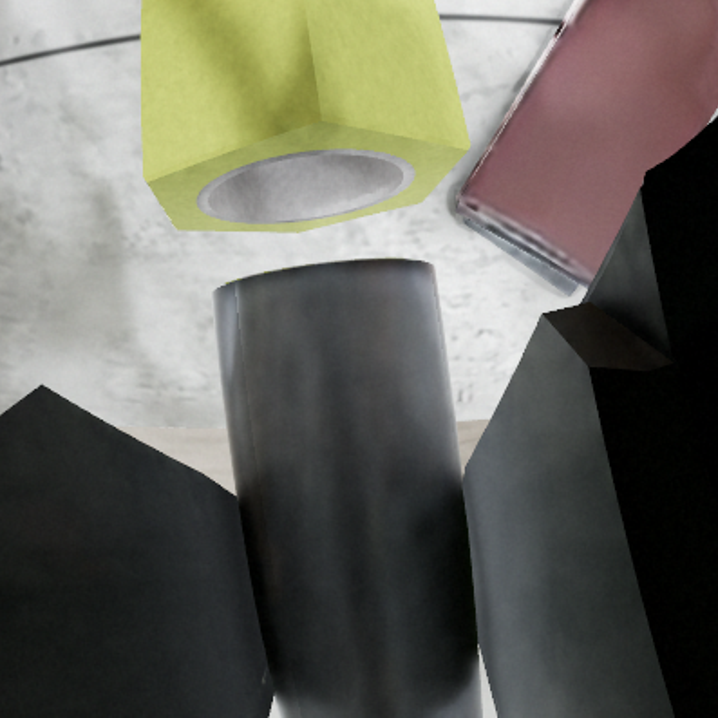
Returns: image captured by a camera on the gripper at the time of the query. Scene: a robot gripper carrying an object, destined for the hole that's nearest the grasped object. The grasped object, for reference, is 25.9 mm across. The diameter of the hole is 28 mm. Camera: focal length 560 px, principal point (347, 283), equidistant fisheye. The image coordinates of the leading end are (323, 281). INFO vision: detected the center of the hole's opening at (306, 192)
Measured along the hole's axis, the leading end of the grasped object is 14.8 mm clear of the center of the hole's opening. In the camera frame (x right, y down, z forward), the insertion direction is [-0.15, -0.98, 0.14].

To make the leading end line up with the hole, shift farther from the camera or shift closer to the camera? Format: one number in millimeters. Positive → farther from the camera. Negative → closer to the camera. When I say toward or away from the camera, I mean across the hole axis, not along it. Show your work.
Leading end at (323, 281), hole at (306, 192)
Gap along the axis ≈ 14.8 mm
Pushed straight in, it lands at (306, 161)
Its miss has a component of 30.2 px closer to the camera
Scale that way ≈ 2.47 px/mm
Offset = 30.2 / 2.47 = 12.2 mm
Answer: 12.2

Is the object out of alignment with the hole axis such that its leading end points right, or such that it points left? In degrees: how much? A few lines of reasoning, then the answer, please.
Leading end at (323, 281)
50 mm back along its center line: (375, 674)
If it were straight, that would be at (383, 674)
The difference has a component of 7.8 px left
At about 8.01 px/mm, that's 7.8 / 8.01 = 1.0 mm
Its tail end leans asin(1.0 / 50) = 1° that way, so its leading end points right
Answer: right, 1 degree

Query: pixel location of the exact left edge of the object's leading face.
(213, 294)

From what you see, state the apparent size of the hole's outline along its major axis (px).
197 px

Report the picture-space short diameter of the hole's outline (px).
61 px

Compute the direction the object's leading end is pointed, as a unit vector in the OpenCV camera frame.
[-0.13, -0.98, 0.13]

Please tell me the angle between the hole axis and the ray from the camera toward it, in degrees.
72 degrees
